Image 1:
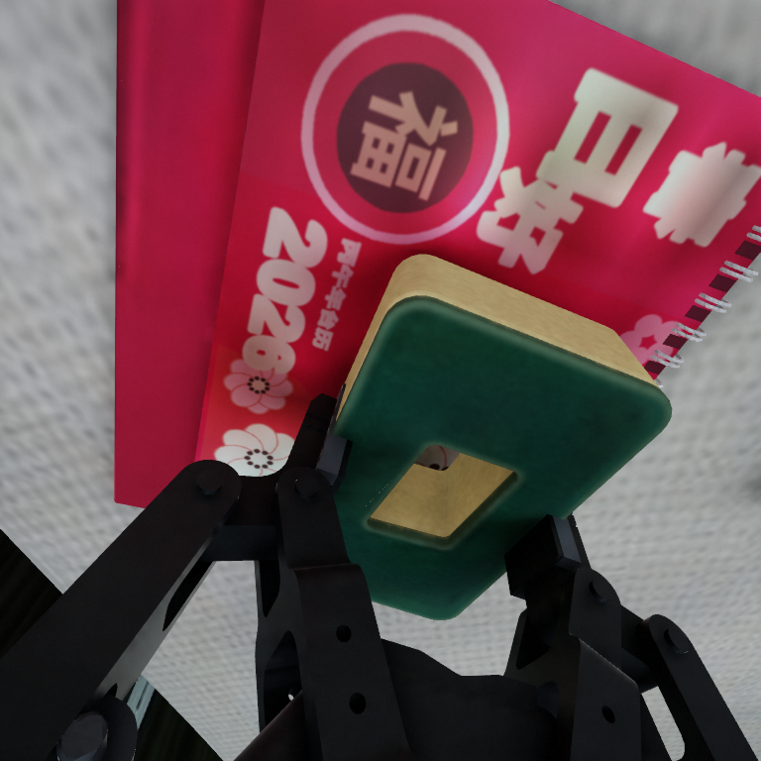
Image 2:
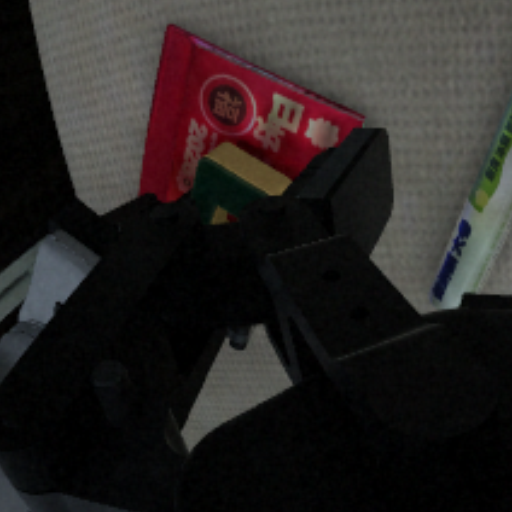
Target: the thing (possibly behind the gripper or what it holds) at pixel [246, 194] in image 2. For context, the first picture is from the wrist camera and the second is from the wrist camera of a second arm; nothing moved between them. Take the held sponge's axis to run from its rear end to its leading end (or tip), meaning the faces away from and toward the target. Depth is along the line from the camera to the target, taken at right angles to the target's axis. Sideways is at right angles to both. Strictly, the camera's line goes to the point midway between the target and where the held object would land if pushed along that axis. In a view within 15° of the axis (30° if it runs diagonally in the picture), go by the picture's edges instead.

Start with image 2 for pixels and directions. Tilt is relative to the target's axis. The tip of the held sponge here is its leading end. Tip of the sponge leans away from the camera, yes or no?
No
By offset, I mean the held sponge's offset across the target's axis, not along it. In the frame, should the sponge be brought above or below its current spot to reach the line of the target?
Above
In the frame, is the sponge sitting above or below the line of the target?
Below
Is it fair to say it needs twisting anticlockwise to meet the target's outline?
Yes
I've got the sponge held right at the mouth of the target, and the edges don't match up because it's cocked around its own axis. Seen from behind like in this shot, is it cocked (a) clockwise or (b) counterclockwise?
a
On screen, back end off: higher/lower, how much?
Higher, 3.5°
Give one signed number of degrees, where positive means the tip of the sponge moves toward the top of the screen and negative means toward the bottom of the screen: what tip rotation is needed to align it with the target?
3.5
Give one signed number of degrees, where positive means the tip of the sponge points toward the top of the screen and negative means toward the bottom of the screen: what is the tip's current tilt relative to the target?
-3.5
